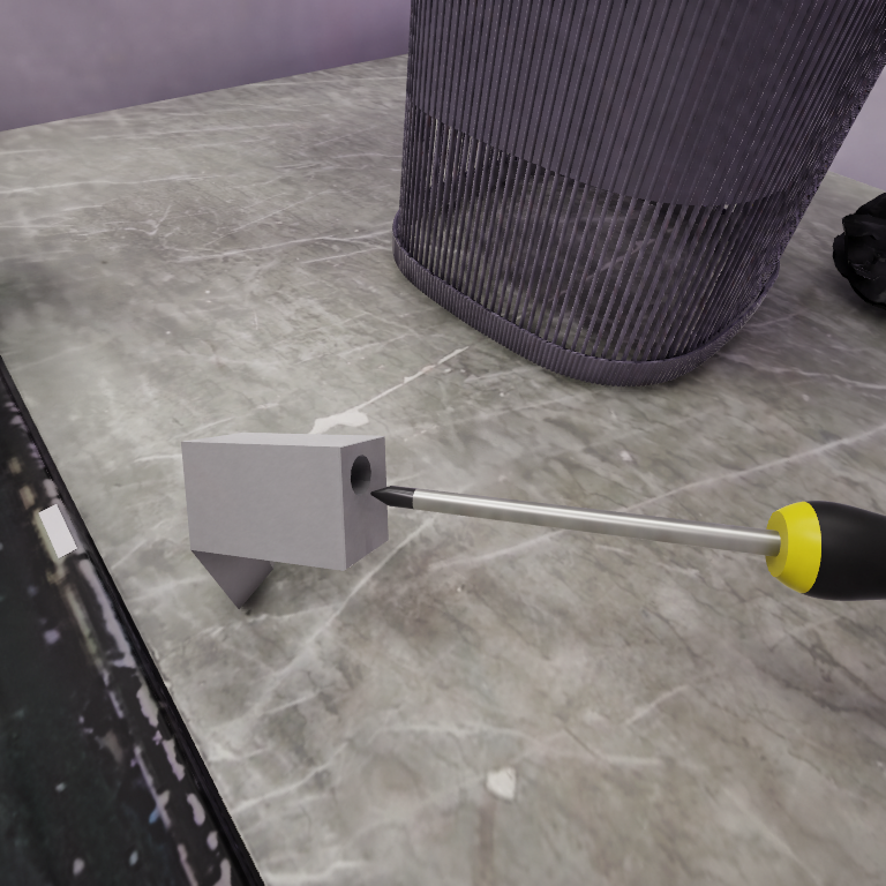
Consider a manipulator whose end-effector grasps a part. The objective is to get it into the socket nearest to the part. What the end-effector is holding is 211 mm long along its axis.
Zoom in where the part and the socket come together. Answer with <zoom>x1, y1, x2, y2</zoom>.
<zoom>310, 430, 450, 570</zoom>
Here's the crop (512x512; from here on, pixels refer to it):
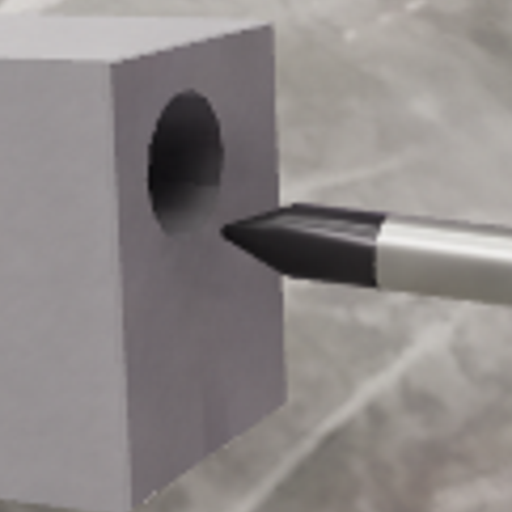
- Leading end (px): (223, 231)
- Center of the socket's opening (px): (186, 165)
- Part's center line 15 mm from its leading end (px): (401, 252)
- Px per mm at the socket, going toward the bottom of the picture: 12.6
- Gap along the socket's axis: 3.3 mm
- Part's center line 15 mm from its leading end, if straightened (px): (398, 243)
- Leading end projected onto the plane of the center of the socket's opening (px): (187, 229)
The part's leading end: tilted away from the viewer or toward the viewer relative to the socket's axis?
Toward
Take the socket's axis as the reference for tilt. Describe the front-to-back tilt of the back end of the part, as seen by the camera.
Leaning away from the camera
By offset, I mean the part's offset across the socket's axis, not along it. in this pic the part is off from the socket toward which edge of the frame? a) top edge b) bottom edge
b
